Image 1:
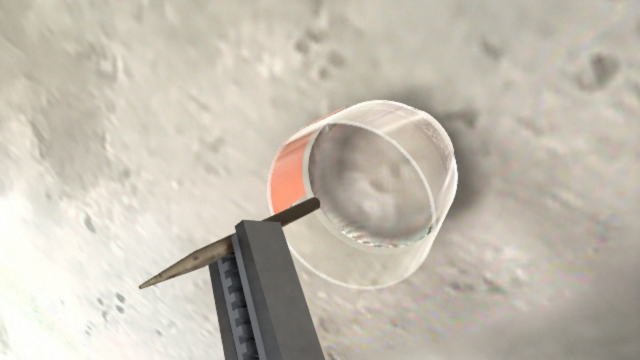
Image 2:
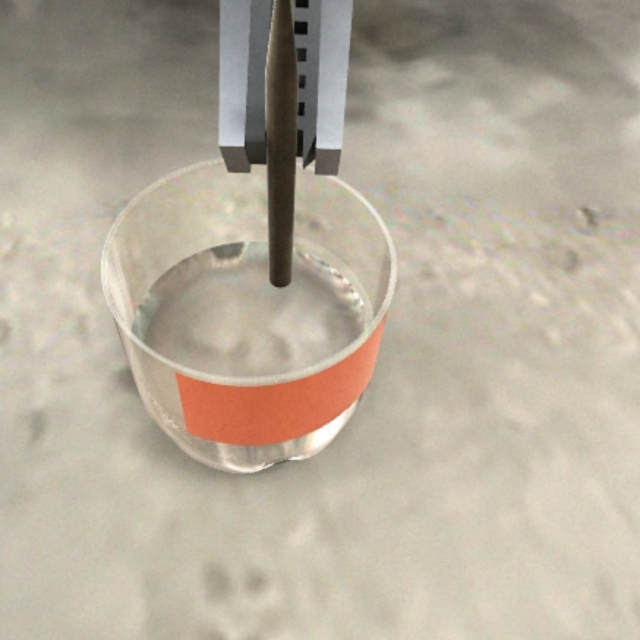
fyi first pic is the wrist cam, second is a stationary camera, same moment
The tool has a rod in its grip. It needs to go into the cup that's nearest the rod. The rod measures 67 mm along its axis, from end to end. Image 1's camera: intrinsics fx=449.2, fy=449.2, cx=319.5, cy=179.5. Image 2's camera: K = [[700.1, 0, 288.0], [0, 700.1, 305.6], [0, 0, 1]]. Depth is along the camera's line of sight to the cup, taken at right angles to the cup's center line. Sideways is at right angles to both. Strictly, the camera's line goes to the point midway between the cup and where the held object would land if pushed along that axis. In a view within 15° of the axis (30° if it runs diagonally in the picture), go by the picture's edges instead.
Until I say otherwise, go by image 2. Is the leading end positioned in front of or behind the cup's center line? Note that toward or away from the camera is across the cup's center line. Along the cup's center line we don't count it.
In front

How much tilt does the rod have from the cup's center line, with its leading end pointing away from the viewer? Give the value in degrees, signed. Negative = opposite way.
8

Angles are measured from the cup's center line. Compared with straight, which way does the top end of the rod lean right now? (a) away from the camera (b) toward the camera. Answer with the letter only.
b
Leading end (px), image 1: (315, 203)
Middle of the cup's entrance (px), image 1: (343, 209)
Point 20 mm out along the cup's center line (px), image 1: (315, 237)
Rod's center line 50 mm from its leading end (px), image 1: (201, 257)
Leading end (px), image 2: (280, 278)
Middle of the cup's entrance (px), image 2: (249, 254)
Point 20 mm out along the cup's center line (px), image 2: (248, 180)
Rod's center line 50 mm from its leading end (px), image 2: (281, 82)
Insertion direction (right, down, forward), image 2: [-0.03, 0.60, 0.80]
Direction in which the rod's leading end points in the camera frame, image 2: [-0.01, 0.48, 0.88]
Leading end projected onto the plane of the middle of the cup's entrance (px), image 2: (280, 283)
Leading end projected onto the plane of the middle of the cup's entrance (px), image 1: (317, 201)

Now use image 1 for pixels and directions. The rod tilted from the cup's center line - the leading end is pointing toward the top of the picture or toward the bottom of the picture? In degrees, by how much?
Down, 8°

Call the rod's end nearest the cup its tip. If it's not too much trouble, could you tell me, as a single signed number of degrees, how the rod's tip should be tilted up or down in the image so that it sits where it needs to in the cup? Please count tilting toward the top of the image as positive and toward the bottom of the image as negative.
+8°
